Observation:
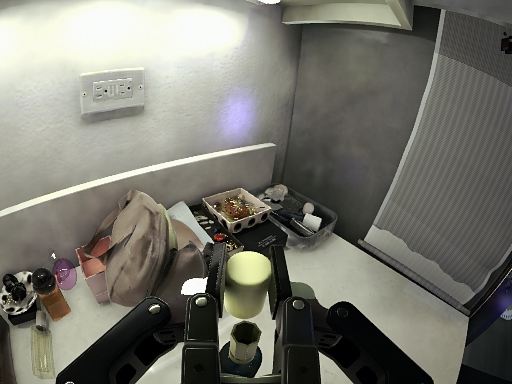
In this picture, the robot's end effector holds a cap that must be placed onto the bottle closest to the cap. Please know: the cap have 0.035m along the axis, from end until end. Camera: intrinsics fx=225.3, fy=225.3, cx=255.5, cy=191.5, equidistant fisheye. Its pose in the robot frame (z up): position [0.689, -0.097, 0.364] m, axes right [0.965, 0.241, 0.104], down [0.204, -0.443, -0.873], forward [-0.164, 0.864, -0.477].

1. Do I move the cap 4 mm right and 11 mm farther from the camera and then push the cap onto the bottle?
No. That move goes the wrong way. Move the cap 4 mm right and 11 mm closer to the camera. Then guide it straight on.
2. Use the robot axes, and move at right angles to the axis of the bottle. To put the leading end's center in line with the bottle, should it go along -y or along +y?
-y
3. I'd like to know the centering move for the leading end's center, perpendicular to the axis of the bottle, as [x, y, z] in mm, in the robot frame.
[5.8, -9.8, 0.0]
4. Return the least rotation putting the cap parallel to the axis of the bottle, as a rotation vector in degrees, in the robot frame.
[0, 1, 0]
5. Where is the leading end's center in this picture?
[244, 303]
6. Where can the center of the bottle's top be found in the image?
[246, 333]
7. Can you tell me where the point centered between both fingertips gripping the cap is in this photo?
[247, 256]
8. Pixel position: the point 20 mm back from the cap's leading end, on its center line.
[246, 284]
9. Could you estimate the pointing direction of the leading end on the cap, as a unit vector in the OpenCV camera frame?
[-0.09, 0.88, 0.47]
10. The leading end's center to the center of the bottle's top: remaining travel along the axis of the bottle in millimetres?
22 mm
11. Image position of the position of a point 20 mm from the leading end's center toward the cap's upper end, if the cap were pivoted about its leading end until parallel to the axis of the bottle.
[246, 284]
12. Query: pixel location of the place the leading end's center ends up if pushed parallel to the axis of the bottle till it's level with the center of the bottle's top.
[242, 319]
